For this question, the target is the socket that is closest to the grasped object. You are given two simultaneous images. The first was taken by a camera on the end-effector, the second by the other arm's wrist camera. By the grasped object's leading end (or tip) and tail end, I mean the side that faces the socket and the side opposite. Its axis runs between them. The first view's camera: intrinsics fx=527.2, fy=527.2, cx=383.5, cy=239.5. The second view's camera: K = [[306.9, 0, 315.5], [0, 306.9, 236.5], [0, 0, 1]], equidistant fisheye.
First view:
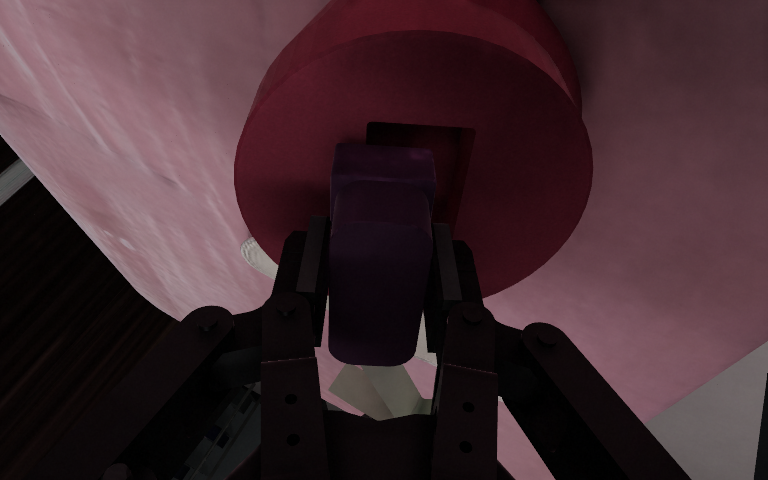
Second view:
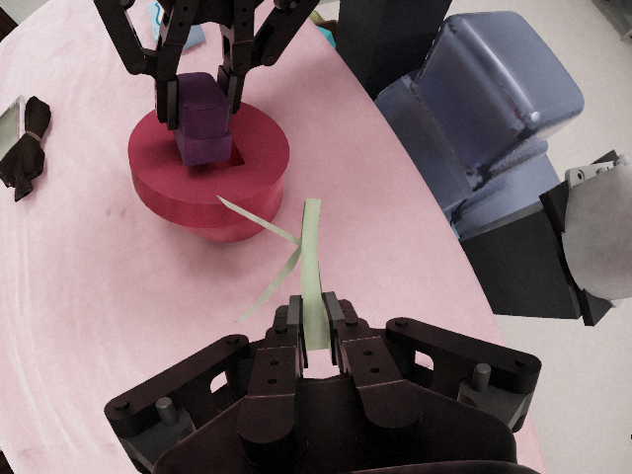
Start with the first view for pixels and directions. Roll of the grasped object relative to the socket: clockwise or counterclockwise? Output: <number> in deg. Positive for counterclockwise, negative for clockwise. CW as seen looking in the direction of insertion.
0

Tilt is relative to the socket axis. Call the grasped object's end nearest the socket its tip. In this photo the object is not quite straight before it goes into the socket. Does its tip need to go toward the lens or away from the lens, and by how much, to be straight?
Toward the lens, 6°

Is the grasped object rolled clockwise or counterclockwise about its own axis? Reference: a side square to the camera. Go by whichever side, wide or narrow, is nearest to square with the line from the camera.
clockwise

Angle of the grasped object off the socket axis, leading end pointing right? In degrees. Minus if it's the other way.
-1

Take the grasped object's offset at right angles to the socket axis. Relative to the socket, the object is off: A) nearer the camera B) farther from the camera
B
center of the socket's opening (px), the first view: (411, 204)
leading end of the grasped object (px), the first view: (377, 224)
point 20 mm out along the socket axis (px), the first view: (412, 243)
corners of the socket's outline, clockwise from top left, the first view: (366, 121), (476, 128), (445, 268), (359, 263)
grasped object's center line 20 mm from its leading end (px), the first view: (377, 261)
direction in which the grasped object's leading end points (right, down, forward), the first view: [0.00, -0.62, 0.78]
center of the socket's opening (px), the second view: (209, 138)
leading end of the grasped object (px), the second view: (196, 137)
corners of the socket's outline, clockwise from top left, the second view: (179, 117), (219, 112), (245, 164), (198, 173)
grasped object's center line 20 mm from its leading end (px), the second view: (197, 113)
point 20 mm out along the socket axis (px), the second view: (212, 117)
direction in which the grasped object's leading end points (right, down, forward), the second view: [-0.27, 0.62, 0.74]
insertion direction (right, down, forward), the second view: [-0.31, 0.54, 0.78]
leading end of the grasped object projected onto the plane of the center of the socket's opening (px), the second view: (196, 144)
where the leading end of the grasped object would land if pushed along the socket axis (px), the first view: (378, 211)
